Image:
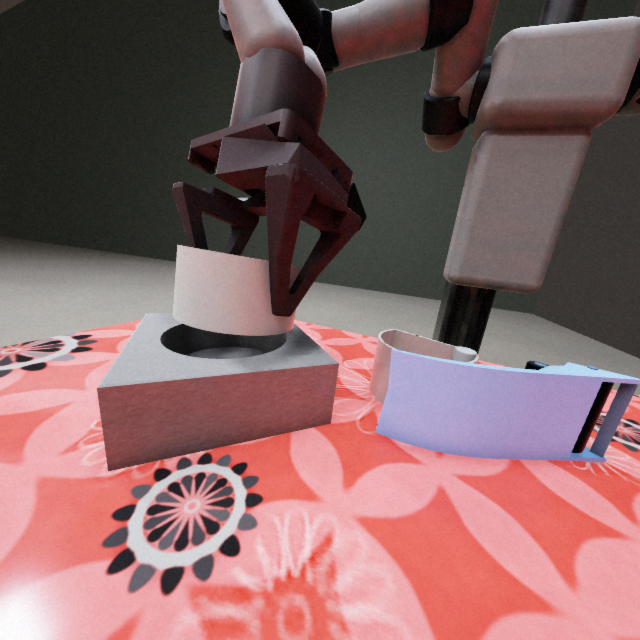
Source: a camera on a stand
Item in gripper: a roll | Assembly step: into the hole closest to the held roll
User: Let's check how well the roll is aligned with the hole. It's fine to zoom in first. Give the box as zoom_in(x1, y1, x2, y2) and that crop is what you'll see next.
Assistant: zoom_in(130, 170, 390, 430)
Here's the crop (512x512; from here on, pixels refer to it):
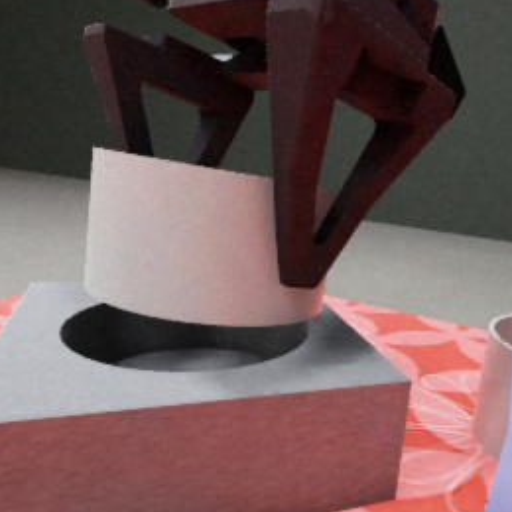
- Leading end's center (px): (211, 292)
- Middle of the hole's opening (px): (194, 323)
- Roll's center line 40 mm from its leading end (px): (224, 184)
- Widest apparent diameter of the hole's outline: 249 px
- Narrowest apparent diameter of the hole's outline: 80 px
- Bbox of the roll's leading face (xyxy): [85, 268, 321, 326]
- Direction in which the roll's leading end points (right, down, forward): [-0.17, 0.97, 0.19]
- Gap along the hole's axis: 10.9 mm
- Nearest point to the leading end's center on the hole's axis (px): (194, 295)
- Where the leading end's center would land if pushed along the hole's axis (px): (210, 320)
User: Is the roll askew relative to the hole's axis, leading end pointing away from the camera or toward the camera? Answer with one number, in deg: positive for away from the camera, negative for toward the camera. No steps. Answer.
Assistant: -3
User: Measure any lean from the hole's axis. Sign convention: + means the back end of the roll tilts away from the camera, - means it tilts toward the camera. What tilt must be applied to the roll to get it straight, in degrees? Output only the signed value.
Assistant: -3
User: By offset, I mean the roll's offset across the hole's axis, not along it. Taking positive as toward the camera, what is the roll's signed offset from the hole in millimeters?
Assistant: -3.7 mm
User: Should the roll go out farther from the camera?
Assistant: No
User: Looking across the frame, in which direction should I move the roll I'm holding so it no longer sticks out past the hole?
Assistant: To the left.
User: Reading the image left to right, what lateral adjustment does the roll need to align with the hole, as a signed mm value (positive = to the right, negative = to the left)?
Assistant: -5.9 mm
